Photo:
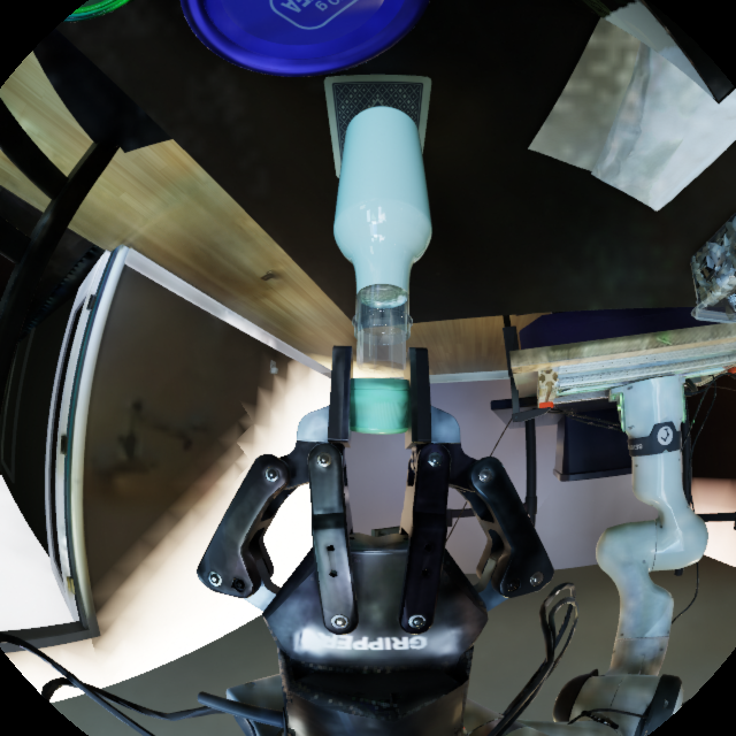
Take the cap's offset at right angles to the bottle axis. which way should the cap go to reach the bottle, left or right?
right
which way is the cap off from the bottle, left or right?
left
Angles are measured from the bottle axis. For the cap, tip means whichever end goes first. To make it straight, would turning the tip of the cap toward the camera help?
No
